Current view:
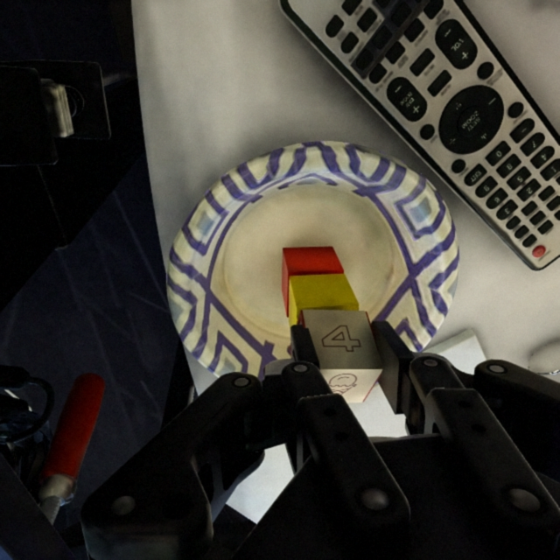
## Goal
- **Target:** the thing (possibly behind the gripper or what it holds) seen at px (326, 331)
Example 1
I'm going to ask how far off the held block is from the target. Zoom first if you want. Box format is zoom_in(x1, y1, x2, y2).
zoom_in(230, 250, 410, 430)
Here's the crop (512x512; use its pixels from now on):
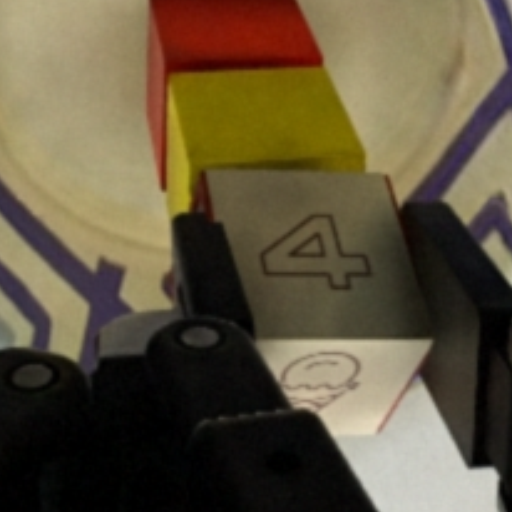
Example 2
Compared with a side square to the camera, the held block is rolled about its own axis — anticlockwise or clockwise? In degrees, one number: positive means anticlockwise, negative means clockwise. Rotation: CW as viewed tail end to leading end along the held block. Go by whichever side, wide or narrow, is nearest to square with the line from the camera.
-21
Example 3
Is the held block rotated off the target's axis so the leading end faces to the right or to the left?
right
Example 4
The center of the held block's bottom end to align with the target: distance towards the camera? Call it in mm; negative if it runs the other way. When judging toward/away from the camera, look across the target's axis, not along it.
-6.2
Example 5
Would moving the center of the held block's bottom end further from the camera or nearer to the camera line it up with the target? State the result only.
further
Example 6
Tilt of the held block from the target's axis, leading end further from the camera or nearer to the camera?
nearer
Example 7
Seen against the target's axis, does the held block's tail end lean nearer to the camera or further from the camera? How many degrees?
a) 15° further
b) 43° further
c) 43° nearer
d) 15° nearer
a
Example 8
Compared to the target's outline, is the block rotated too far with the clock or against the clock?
with
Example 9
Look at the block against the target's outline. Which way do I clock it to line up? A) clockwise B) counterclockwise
B
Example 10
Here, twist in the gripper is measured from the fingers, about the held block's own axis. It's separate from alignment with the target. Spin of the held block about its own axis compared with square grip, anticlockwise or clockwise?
clockwise
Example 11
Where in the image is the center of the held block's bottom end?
x=273, y=225
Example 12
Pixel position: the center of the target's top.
x=274, y=232
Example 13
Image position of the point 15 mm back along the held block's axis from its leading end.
x=291, y=306
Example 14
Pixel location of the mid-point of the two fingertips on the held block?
x=305, y=261
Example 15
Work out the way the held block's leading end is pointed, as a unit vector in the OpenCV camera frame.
[-0.10, -0.73, 0.68]
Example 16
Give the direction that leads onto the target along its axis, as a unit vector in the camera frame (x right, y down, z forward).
[-0.10, -0.51, 0.85]
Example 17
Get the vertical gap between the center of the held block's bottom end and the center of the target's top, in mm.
5.6 mm
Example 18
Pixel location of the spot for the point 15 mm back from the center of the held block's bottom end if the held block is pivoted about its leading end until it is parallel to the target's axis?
x=293, y=287
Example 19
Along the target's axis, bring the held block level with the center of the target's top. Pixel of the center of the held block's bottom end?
x=266, y=203
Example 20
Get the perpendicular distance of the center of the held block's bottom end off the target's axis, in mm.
6.2 mm
